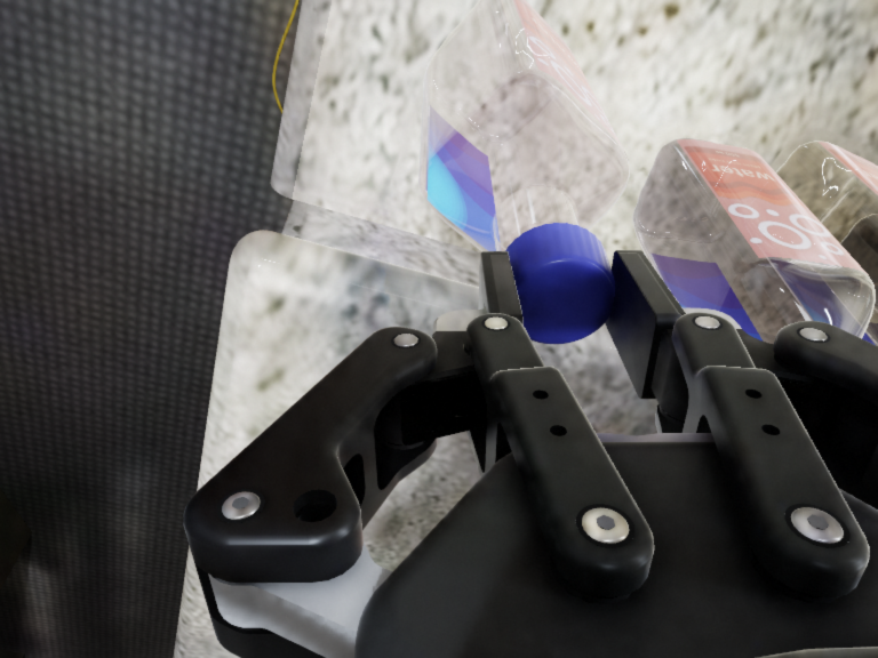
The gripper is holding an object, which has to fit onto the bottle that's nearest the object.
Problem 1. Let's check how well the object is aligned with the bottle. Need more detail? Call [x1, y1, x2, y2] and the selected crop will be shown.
[420, 180, 620, 380]
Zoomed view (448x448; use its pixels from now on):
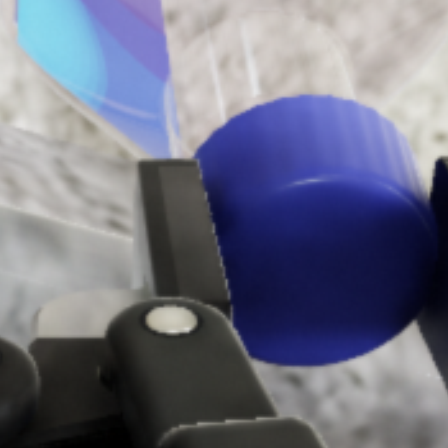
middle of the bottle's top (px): [273, 179]
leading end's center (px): [298, 199]
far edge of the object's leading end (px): [318, 290]
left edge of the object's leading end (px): [180, 228]
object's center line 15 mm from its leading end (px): [315, 270]
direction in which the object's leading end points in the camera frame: [0.00, -0.64, 0.77]
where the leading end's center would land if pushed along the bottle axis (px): [295, 187]
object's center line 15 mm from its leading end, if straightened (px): [315, 270]

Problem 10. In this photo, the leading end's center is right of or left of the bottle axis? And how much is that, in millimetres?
right, 2.4 mm
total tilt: 0°
